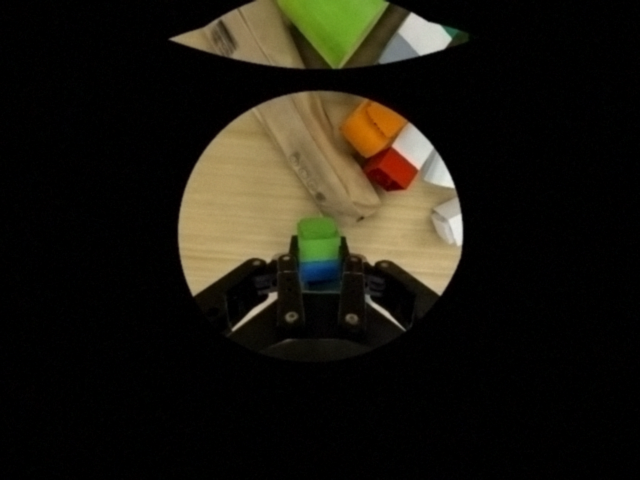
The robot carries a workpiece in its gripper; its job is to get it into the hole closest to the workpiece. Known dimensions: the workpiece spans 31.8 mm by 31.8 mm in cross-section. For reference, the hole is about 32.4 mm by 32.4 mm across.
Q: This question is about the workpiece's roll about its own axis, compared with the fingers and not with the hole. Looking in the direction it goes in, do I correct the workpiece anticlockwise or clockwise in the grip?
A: clockwise

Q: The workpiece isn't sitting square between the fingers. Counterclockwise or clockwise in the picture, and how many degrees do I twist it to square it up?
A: Clockwise, 7°

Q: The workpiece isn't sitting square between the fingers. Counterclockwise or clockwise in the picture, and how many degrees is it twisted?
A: Counterclockwise, 7°

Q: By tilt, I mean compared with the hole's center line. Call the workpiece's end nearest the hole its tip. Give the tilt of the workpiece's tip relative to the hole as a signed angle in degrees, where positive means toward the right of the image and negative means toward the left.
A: -11°

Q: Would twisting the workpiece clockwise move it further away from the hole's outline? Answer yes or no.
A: No

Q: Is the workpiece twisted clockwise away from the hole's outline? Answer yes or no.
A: No

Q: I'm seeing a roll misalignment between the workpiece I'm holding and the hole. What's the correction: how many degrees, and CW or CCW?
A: 6° CW

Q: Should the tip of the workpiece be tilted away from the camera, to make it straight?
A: No
